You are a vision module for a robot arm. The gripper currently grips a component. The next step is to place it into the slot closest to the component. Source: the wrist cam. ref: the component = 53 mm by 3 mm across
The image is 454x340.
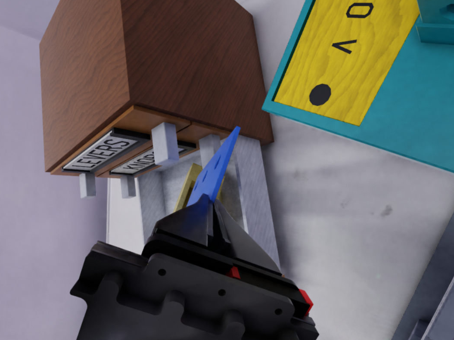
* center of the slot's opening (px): (187, 202)
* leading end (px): (191, 197)
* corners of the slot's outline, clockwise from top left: (191, 180), (198, 182), (183, 227), (176, 224)
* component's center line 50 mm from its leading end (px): (199, 189)
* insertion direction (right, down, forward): [-0.29, 0.36, 0.89]
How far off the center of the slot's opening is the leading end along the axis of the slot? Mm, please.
Unclear at this size: probably 0 to 31 mm. A closer look would settle it.
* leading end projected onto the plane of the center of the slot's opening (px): (189, 199)
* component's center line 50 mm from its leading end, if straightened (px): (204, 179)
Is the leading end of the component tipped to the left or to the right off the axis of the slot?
right
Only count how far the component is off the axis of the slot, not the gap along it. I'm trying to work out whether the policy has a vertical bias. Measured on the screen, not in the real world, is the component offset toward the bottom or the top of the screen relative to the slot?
Top
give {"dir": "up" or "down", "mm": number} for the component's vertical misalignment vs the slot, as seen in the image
{"dir": "up", "mm": 3.7}
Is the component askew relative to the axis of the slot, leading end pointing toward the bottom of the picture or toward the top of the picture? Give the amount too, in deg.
up, 11.9°
